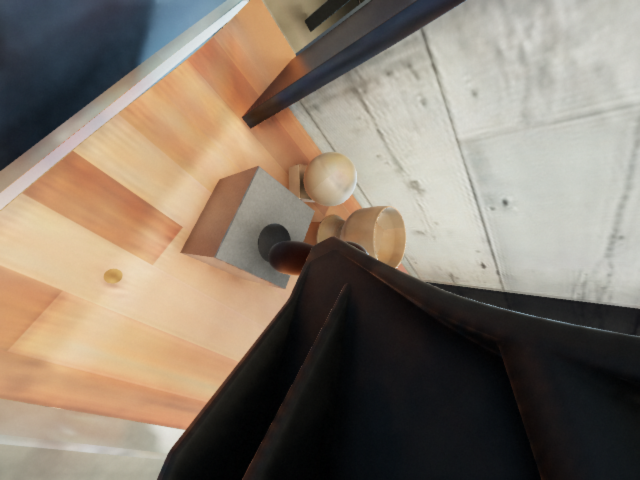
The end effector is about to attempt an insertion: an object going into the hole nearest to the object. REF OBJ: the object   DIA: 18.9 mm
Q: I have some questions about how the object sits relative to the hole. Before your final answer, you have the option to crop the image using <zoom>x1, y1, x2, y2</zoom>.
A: <zoom>230, 210, 330, 310</zoom>
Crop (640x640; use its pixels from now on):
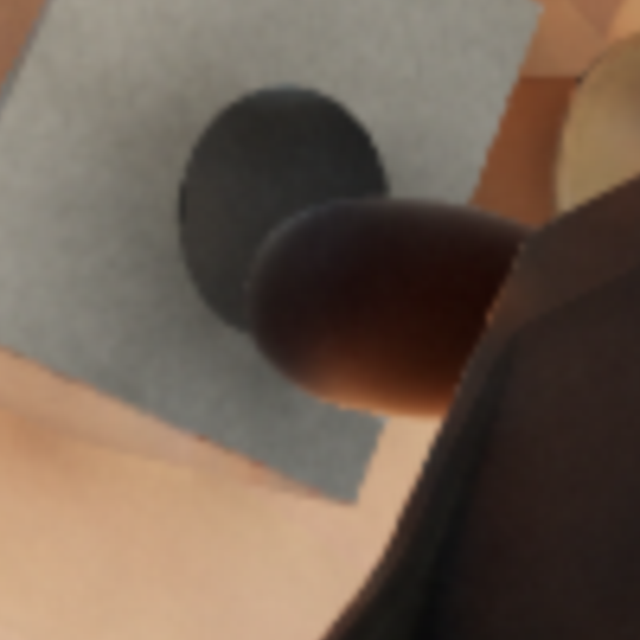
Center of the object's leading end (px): (327, 298)
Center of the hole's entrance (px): (289, 214)
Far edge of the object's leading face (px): (409, 302)
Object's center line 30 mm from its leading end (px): (481, 315)
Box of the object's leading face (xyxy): [240, 207, 408, 389]
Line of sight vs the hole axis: 35.6°
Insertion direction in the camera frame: [-0.71, -0.01, 0.70]
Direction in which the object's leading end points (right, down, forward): [-0.53, 0.01, 0.85]
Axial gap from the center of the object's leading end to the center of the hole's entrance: 3.6 mm
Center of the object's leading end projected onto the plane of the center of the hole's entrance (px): (304, 296)
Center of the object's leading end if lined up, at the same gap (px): (312, 214)
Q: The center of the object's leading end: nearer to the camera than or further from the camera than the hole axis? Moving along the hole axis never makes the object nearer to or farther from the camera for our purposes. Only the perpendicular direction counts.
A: Further
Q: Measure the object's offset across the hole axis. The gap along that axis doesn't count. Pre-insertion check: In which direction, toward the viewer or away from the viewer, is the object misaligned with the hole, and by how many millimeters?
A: Away from the viewer, 2.4 mm
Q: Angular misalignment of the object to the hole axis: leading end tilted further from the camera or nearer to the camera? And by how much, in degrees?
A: Further, 13.3°
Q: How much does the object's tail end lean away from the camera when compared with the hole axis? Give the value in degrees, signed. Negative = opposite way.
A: -13.3
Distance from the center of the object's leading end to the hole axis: 8.1 mm
